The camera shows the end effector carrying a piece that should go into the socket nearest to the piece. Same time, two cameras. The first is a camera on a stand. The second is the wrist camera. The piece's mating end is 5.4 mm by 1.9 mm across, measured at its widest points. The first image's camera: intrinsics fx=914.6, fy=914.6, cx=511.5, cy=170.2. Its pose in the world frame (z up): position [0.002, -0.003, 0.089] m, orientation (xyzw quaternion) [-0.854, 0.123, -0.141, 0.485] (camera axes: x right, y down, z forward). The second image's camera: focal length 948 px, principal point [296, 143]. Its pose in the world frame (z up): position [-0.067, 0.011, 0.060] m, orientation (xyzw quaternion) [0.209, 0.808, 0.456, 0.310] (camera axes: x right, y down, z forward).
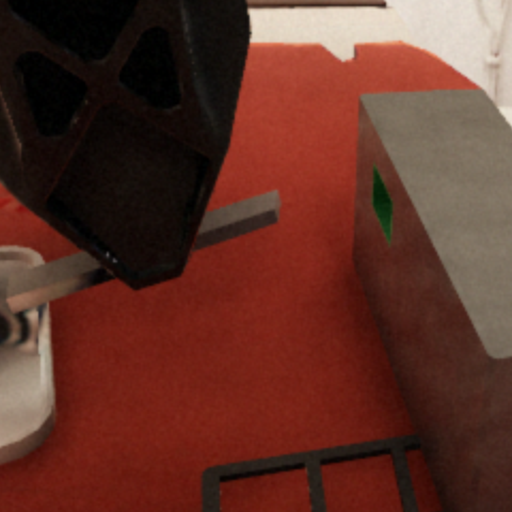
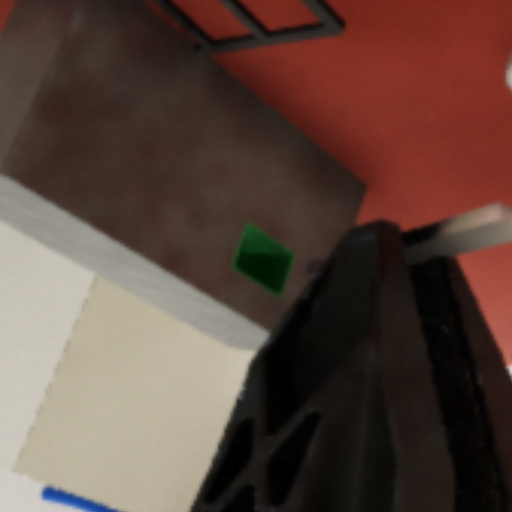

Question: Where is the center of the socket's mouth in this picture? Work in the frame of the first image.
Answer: [381, 203]

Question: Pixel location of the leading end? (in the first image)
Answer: [283, 202]

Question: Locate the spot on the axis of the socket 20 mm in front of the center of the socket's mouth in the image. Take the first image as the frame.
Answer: [223, 217]

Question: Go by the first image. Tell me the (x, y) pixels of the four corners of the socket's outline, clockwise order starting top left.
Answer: [374, 164], [392, 202], [389, 244], [372, 204]

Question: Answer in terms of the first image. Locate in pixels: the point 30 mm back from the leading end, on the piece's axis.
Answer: [20, 289]

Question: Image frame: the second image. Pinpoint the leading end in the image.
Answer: [314, 277]

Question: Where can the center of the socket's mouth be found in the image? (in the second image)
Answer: [264, 260]

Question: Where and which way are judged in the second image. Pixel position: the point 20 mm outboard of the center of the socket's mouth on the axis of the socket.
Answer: [376, 265]

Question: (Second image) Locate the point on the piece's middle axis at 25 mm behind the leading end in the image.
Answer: [472, 233]

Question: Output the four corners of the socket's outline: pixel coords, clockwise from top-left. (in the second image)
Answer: [248, 224], [293, 255], [279, 295], [233, 266]

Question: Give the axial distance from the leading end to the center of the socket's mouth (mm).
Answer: 13.0 mm

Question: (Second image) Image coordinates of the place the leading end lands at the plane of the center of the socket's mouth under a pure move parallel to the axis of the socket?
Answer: [244, 273]

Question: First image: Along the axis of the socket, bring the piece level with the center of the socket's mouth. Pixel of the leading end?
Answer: [387, 193]

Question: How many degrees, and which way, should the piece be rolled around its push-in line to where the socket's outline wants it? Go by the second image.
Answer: 9° clockwise.

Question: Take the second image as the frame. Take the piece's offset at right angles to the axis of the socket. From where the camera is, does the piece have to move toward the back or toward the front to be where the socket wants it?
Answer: back

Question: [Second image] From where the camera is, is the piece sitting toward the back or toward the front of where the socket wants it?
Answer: front

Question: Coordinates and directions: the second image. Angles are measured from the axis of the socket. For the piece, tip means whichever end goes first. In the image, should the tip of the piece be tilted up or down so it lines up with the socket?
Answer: up

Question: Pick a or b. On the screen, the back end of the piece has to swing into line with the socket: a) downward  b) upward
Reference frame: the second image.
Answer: a

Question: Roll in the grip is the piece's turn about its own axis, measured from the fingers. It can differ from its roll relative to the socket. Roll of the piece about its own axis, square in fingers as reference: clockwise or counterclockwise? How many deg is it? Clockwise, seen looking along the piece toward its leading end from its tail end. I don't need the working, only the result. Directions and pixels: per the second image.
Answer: Counterclockwise, 6 deg

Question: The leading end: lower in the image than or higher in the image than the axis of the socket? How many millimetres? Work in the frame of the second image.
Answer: Lower, 1.9 mm

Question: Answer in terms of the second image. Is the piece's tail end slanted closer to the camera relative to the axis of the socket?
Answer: Yes

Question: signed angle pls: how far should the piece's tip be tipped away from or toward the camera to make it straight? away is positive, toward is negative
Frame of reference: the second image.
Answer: -3°

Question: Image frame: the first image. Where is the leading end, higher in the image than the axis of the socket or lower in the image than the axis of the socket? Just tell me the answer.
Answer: Higher

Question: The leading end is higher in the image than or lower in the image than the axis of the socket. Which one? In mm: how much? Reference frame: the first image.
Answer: Higher, 1.2 mm
